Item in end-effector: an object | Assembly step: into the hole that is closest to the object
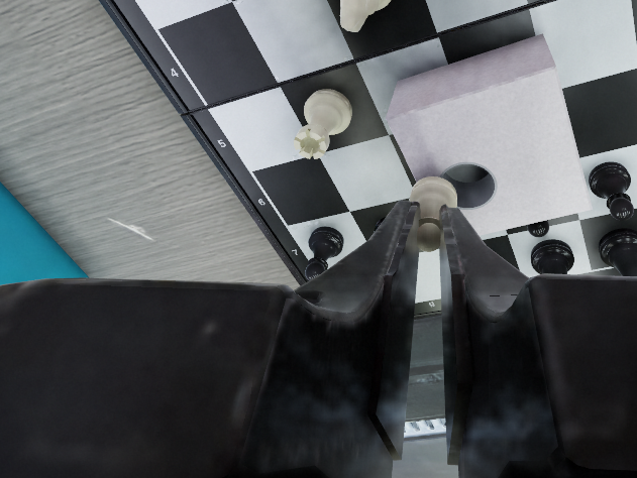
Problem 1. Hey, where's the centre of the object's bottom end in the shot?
(434, 193)

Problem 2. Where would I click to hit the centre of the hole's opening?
(467, 186)

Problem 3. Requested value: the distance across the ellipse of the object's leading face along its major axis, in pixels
46 px

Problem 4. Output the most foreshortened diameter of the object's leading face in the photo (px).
36 px

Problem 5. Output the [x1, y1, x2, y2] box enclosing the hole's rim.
[439, 164, 494, 207]

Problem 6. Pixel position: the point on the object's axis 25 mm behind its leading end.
(427, 247)

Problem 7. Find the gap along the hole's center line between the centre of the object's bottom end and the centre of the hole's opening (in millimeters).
2.9 mm

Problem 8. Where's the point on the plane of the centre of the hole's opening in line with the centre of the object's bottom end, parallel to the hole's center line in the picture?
(434, 188)

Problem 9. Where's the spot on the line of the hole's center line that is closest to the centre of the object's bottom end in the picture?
(467, 191)

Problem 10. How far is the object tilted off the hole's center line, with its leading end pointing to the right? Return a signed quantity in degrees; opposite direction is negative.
1

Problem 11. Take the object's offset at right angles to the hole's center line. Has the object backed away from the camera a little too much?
Yes

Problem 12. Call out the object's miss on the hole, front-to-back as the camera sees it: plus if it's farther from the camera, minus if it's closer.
+1.7 mm

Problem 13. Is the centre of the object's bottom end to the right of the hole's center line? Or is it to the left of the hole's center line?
Left

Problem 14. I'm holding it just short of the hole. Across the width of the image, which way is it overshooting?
To the left.

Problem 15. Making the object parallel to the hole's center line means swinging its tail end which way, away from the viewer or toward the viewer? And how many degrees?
Toward, 1°
